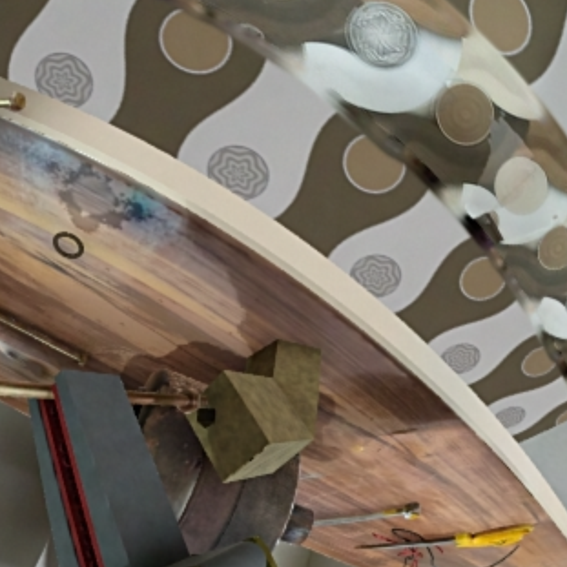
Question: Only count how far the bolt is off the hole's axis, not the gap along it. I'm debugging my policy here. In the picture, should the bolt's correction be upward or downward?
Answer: Downward
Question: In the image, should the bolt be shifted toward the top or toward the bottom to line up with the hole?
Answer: Toward the bottom
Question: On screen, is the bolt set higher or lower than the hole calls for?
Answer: higher
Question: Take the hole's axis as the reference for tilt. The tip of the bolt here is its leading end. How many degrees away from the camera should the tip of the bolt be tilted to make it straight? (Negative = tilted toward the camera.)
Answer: -4.5°
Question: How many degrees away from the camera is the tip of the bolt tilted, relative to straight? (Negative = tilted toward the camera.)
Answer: 4.5°
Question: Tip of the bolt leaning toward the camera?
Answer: No
